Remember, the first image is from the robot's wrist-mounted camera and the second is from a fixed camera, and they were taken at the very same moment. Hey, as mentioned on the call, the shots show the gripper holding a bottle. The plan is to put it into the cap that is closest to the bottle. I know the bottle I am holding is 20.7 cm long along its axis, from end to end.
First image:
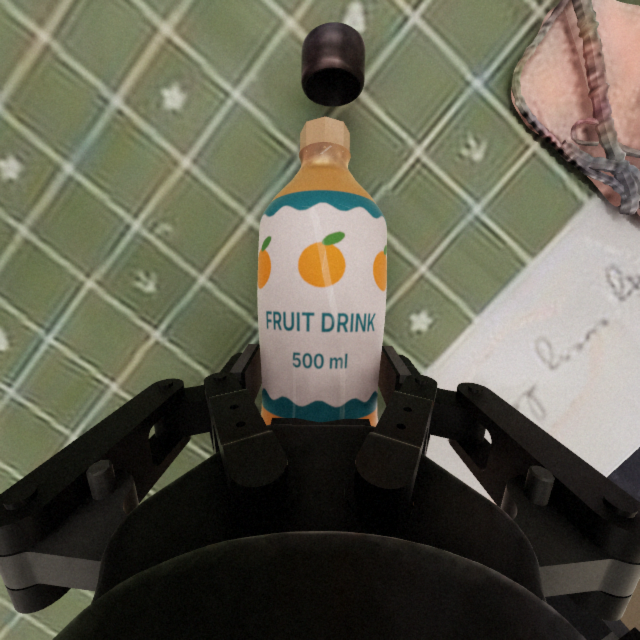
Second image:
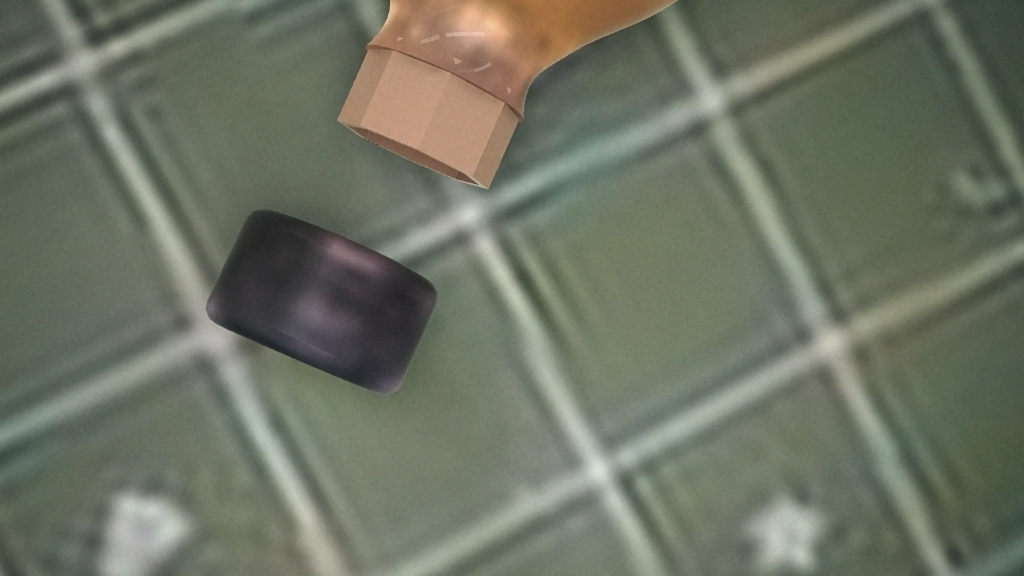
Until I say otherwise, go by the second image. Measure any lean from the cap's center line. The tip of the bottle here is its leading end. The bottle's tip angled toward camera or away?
away

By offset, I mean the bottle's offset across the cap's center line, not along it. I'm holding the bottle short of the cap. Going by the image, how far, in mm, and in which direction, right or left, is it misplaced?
3 mm, right

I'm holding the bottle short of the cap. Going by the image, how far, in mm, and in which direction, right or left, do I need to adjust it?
3 mm, left

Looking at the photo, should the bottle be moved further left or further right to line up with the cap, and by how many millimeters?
Further left, 3 mm

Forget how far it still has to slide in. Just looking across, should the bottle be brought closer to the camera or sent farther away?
closer

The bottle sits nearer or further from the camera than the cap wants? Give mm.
Further, 5 mm.

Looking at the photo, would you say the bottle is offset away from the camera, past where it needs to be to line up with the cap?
Yes
